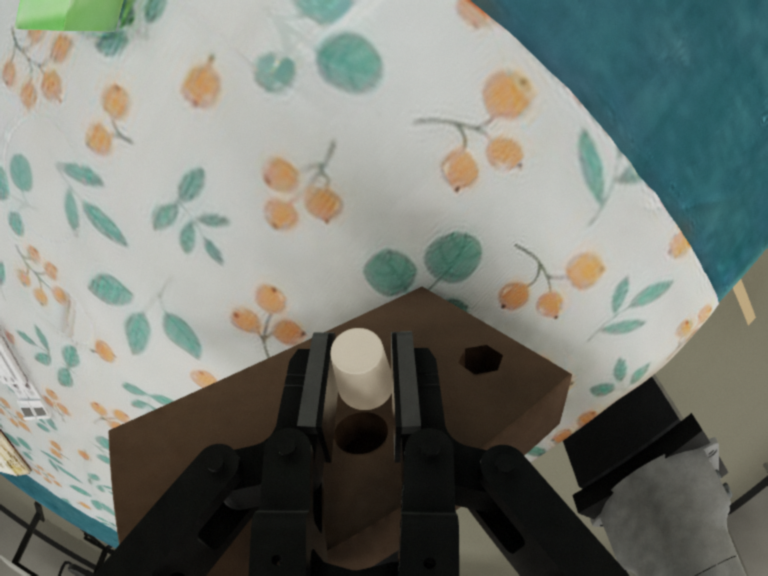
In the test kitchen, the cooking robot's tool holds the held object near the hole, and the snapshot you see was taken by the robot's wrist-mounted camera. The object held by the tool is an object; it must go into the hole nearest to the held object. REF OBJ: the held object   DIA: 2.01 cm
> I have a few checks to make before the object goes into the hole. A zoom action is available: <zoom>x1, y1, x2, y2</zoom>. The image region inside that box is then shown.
<zoom>290, 280, 490, 480</zoom>
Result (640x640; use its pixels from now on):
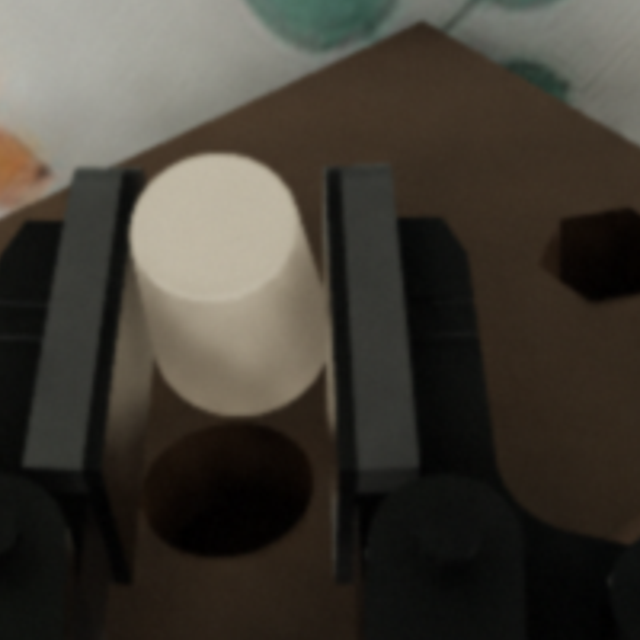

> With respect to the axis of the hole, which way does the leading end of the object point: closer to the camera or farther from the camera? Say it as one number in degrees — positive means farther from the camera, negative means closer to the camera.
24

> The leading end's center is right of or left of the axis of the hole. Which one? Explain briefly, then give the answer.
Leading end at (242, 332), hole at (226, 487)
Gap along the axis ≈ 27.0 mm
Pushed straight in, it lands at (275, 483)
Its miss has a component of 48.6 px right
Scale that way ≈ 7.94 px/mm
Offset = 48.6 / 7.94 = 6.1 mm
=> Right

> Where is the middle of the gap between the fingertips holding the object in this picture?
(235, 275)

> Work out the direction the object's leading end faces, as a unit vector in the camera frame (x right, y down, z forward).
[0.06, 0.59, 0.81]

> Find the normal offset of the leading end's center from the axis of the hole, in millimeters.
6.2
